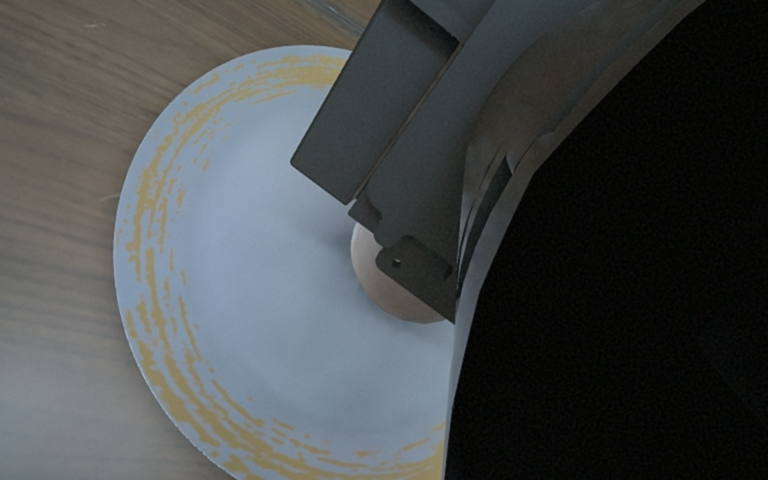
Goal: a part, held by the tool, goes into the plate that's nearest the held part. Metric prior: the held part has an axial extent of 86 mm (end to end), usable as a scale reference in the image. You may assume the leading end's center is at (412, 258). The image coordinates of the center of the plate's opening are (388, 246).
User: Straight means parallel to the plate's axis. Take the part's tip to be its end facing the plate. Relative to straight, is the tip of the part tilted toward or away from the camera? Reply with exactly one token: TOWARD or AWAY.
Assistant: AWAY
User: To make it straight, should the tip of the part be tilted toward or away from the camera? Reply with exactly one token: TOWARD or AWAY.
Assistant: TOWARD
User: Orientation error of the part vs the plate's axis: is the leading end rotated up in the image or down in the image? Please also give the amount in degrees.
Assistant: 11° down
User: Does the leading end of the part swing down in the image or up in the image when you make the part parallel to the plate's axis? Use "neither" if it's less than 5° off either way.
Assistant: Up
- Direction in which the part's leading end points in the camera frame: [-0.39, 0.42, 0.82]
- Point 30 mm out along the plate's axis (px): (418, 232)
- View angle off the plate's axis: 35°
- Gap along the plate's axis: 19.0 mm
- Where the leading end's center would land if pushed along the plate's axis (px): (393, 265)
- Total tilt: 12°
